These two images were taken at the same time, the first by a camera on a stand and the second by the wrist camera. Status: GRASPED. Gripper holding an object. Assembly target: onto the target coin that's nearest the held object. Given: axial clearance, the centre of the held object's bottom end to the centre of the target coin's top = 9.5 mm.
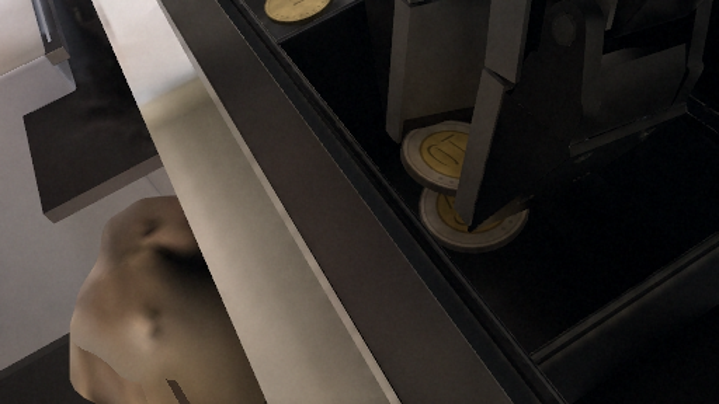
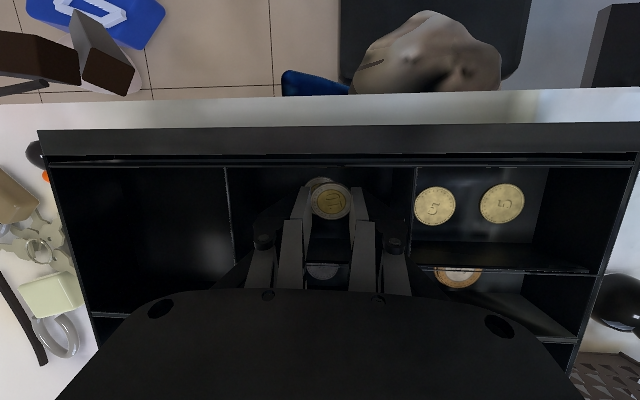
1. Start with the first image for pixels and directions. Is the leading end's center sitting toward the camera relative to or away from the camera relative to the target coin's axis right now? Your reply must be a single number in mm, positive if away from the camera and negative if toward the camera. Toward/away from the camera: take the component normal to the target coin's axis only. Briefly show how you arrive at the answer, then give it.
The first image: leading end at [455, 159], target coin at [472, 202]
The second image: leading end at [331, 200], target coin at [321, 196]
Let g be the gap along the axis, d the offset away from the first image's camera, and s the offset to the right in the first image
s ≈ -3.3 mm
In the first image it looks 10.6 mm out along the axis: 0.58 g + 0.81 d + 0.02 s = 10.6
In the second image it looks 6.8 mm across the axis (right is positive): 0.97 d - 0.24 s = 6.8
Solving: g = 9.7 mm, d = 6.2 mm
Answer: +6.2
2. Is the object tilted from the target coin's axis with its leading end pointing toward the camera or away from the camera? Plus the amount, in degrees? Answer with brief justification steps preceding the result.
Leading end at [455, 159]
10 mm back along its center line: [464, 126]
If it were straight, that would be at [452, 131]
The difference has a component of 5.4 px away from the camera
At about 3.21 px/mm, that's 5.4 / 3.21 = 1.7 mm
Its back end leans asin(1.7 / 10) = 10° that way, so its leading end points toward the camera
Answer: 10° toward
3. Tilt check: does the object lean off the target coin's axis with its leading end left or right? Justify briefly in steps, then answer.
Leading end at [455, 159]
10 mm back along its center line: [464, 126]
If it were straight, that would be at [452, 131]
The difference has a component of 11.7 px right
At about 4.47 px/mm, that's 11.7 / 4.47 = 2.6 mm
Its back end leans asin(2.6 / 10) = 15° that way, so its leading end points left
Answer: left
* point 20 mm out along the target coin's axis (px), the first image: [469, 149]
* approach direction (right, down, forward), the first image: [0.20, 0.58, 0.79]
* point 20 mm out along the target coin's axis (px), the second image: [318, 204]
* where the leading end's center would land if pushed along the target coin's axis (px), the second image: [331, 197]
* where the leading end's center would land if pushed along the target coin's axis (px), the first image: [457, 183]
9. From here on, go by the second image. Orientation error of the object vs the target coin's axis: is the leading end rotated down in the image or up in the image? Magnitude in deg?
18° up
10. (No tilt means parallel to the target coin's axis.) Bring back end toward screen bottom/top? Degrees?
Toward screen top, 18°
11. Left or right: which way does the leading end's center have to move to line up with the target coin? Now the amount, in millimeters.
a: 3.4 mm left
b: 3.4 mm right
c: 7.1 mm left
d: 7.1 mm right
c
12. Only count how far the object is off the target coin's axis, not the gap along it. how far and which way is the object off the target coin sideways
7.1 mm right
